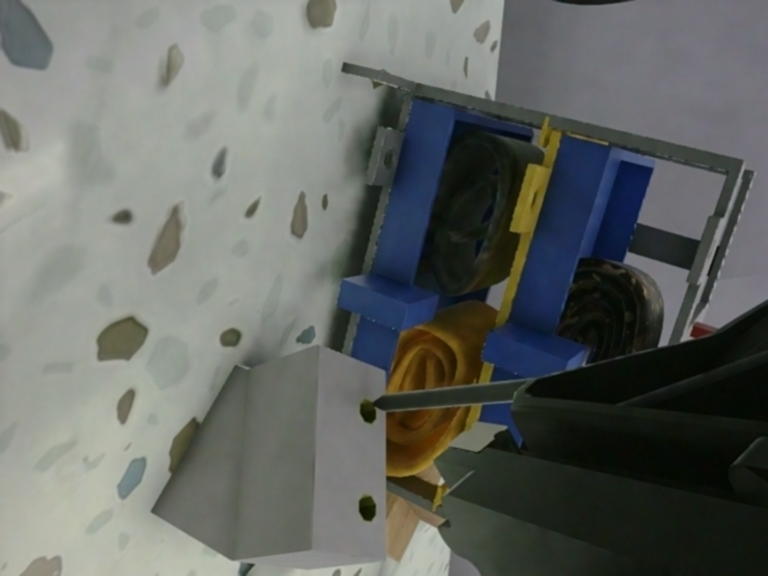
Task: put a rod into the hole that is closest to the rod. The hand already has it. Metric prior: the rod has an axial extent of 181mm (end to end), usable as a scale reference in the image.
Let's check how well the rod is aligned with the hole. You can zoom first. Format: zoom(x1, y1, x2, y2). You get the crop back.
zoom(320, 360, 440, 480)
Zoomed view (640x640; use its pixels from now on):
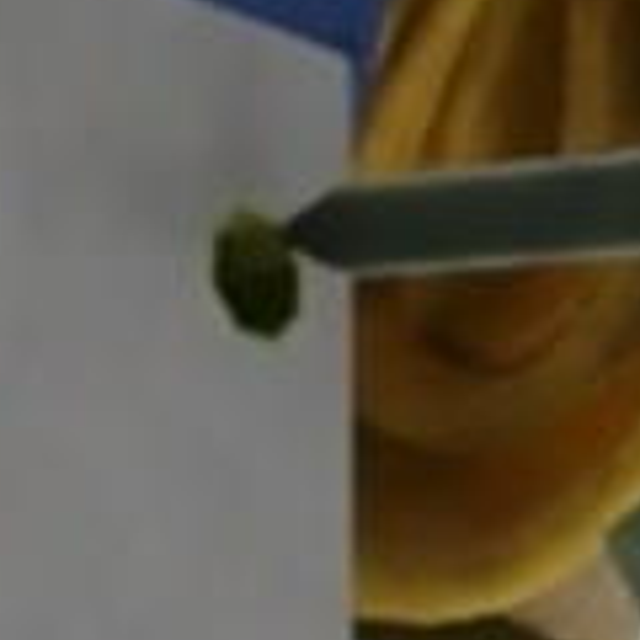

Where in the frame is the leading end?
(291, 234)

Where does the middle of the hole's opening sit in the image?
(256, 274)

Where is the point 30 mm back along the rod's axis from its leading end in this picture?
(557, 209)

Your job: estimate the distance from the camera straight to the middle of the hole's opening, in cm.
29.3 cm

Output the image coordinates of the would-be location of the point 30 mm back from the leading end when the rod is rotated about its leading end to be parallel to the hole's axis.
(628, 140)

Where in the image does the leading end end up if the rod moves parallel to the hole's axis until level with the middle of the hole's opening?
(252, 245)

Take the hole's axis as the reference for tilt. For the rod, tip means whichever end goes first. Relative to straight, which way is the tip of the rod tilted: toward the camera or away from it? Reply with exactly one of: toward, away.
away

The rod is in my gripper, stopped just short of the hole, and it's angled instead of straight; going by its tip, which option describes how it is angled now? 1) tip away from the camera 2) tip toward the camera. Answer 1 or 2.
1

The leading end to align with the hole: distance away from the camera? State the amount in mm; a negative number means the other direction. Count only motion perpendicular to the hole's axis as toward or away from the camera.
-0.3

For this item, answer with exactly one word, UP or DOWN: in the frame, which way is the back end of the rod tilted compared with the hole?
DOWN

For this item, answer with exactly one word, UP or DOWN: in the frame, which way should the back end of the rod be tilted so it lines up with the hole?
UP

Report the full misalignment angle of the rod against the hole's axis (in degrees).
17 degrees
